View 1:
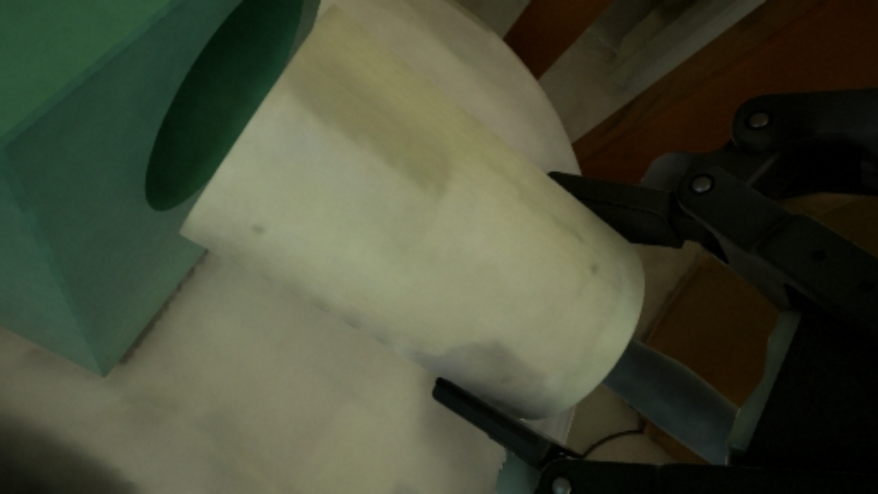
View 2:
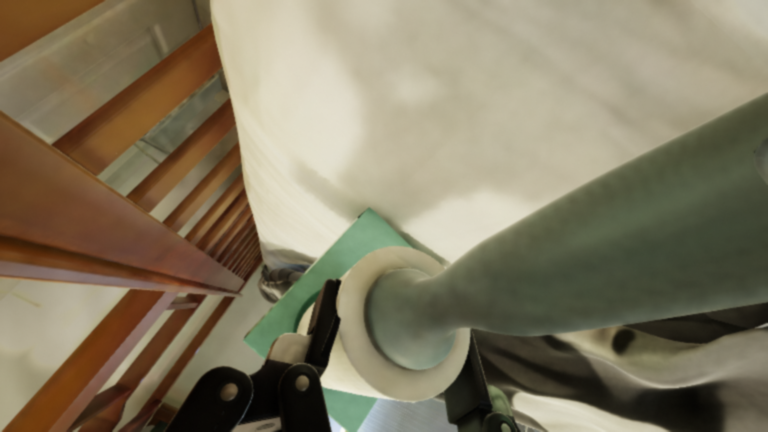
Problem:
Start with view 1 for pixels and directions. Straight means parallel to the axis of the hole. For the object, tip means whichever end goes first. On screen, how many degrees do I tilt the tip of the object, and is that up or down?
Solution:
2°, down

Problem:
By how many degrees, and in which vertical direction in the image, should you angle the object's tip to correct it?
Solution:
2° down

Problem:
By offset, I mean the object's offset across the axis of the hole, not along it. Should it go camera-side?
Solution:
No.

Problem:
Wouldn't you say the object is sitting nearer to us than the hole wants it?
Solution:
Yes

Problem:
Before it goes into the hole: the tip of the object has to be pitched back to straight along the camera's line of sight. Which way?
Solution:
Away from the lens

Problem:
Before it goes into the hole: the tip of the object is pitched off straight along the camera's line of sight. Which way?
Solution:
Toward the lens

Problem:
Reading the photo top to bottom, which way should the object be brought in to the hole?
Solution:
Toward the top

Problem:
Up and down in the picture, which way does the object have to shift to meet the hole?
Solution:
Up

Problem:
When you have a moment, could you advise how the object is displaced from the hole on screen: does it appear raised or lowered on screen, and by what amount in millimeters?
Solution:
Lowered, 1.1 mm
